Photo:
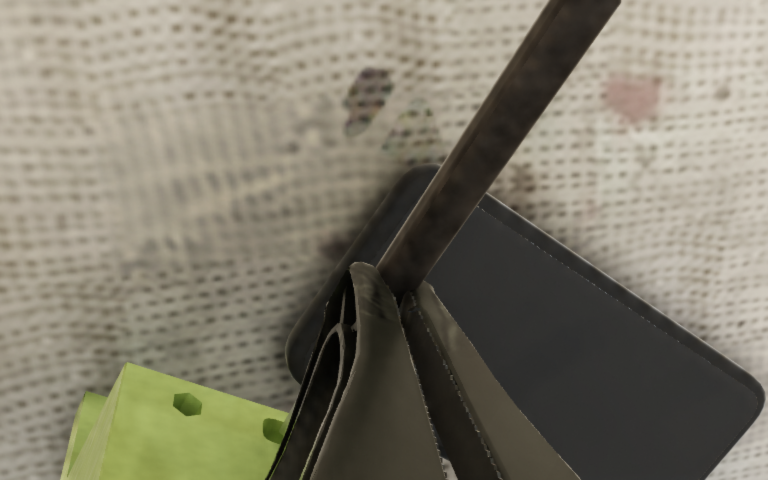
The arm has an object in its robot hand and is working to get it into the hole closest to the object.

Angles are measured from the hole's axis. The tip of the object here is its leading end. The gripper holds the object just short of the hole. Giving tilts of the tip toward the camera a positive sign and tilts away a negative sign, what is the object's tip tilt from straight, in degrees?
-12°

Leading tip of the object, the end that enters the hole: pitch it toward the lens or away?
Toward the lens

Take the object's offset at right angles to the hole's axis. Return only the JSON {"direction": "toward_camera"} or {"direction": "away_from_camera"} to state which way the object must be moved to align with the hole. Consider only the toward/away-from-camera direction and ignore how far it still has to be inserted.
{"direction": "away_from_camera"}
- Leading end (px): (291, 433)
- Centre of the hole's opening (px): (280, 432)
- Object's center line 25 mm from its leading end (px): (337, 365)
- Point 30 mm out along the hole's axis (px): (345, 333)
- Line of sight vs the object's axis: 38°
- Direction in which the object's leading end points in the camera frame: [-0.43, 0.68, 0.60]
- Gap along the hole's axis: 3 mm
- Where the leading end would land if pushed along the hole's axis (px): (284, 443)
